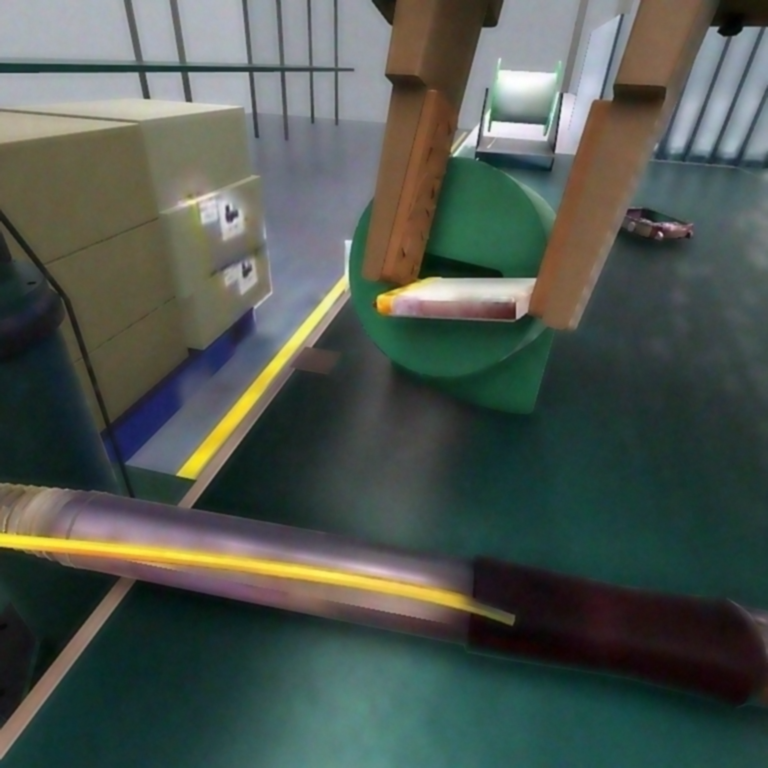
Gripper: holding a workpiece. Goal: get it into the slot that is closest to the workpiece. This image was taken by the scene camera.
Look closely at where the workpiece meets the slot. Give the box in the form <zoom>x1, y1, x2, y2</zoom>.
<zoom>290, 120, 760, 590</zoom>
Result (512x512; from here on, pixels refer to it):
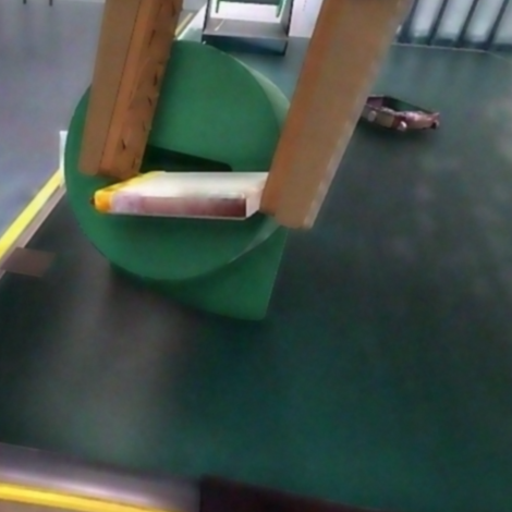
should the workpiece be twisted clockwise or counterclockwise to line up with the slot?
clockwise
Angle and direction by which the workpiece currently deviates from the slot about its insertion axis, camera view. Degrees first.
13° counterclockwise
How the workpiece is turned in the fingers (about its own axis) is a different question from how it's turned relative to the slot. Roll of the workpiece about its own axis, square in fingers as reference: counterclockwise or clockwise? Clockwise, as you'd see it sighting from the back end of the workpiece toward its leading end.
Counterclockwise
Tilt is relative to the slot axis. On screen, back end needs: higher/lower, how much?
Higher, 12°
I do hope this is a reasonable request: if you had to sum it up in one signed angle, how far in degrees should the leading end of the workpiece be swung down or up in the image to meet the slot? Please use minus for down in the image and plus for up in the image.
-12°
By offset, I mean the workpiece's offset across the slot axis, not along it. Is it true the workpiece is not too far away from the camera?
Yes
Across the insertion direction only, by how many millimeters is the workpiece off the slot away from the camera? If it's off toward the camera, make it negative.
-11.9 mm
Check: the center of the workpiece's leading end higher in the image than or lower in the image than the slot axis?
Lower
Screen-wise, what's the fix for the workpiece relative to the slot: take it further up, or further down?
Take it further up on the screen.
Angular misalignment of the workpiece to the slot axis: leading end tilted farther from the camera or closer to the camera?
Closer
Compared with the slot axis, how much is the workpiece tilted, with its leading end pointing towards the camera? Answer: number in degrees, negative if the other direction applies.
3
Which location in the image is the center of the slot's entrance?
(160, 166)
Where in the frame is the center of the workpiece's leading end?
(213, 180)
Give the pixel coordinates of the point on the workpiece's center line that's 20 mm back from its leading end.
(169, 210)
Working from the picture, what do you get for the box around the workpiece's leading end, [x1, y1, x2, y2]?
[149, 169, 285, 192]
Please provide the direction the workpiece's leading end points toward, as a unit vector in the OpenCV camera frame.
[0.52, -0.40, 0.76]
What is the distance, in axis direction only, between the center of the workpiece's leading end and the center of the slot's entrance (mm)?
2.4 mm
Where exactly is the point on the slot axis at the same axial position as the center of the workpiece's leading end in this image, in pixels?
(155, 166)
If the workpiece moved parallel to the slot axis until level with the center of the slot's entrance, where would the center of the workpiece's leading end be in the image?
(216, 180)
